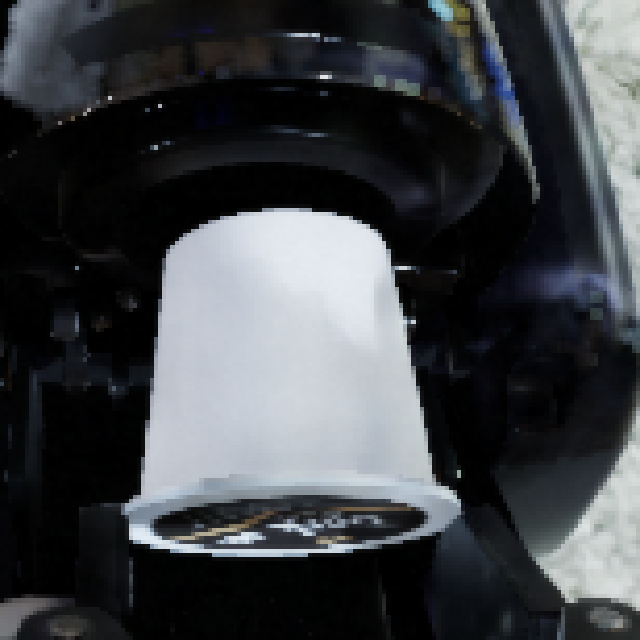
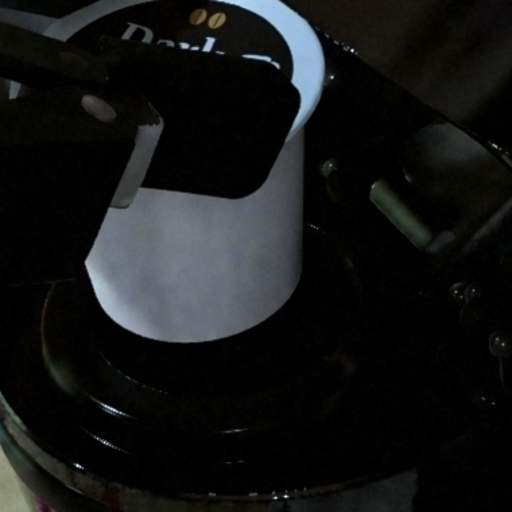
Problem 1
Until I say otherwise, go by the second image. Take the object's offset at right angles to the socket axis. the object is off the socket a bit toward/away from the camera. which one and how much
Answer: away, 1.7 mm

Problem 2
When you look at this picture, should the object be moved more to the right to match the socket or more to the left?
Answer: right

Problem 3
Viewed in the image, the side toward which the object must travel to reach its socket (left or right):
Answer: Right

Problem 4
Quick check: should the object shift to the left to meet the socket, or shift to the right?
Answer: It should shift to the right.
